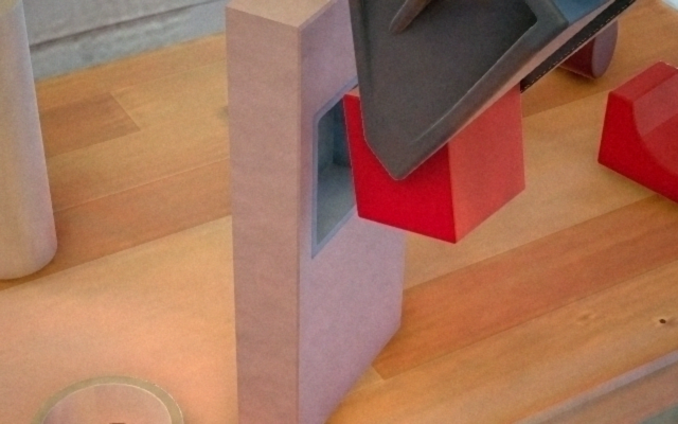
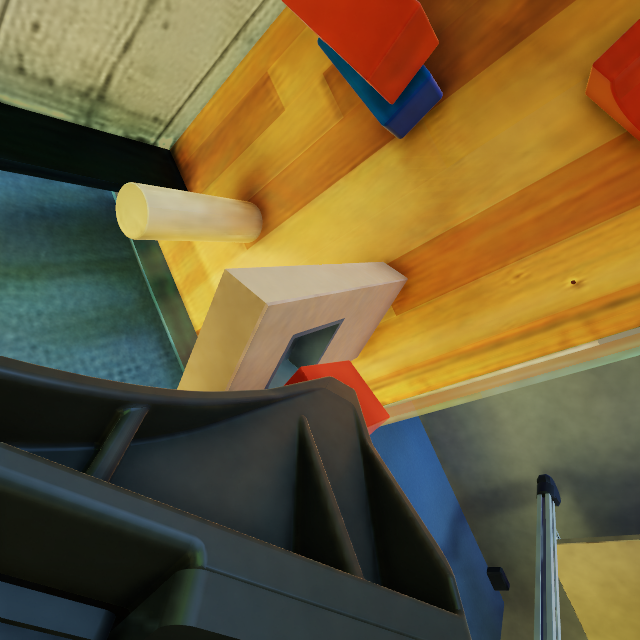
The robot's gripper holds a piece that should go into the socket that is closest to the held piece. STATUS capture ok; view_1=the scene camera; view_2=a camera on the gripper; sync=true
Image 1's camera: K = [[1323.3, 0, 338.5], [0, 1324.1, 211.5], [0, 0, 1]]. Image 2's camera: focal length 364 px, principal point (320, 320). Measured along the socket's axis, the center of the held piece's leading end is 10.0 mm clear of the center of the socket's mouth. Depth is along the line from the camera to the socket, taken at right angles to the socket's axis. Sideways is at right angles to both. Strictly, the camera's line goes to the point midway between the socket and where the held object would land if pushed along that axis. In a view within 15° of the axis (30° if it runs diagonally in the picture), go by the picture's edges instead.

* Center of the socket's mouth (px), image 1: (351, 151)
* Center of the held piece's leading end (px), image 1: (387, 132)
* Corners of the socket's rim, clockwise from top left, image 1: (318, 120), (386, 55), (380, 177), (316, 246)
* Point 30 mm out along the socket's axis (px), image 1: (465, 188)
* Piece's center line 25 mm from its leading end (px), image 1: (477, 154)
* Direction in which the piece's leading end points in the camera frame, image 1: [-0.77, -0.23, 0.60]
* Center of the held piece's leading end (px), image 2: (305, 385)
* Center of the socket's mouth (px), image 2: (302, 360)
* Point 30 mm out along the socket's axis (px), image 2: (356, 408)
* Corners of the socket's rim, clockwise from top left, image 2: (294, 338), (340, 322), (308, 377), (259, 402)
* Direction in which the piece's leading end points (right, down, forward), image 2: [-0.54, -0.73, 0.42]
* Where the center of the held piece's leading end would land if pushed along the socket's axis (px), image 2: (287, 369)
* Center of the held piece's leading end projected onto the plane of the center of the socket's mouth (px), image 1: (349, 120)
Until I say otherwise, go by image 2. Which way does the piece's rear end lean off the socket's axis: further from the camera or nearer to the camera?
Nearer
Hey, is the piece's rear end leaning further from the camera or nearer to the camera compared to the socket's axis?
Nearer
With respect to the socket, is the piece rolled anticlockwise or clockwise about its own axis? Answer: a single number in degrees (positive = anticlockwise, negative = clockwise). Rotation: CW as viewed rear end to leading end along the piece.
-2.4
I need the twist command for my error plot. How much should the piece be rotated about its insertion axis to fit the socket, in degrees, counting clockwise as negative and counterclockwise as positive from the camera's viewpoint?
2.4°
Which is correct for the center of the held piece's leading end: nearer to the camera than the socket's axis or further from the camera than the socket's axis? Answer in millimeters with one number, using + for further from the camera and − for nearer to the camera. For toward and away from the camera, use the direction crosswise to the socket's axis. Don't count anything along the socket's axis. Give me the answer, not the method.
-7.0
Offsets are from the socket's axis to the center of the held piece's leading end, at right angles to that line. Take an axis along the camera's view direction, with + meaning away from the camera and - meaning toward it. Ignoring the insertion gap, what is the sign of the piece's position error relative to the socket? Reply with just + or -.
-
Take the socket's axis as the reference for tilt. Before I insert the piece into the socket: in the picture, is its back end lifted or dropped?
Dropped
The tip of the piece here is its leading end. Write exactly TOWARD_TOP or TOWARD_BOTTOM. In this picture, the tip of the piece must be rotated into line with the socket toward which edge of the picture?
TOWARD_BOTTOM
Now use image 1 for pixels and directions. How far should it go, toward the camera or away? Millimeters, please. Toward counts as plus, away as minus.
-6.9 mm
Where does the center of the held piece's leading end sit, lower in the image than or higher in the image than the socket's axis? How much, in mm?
Higher, 6.7 mm
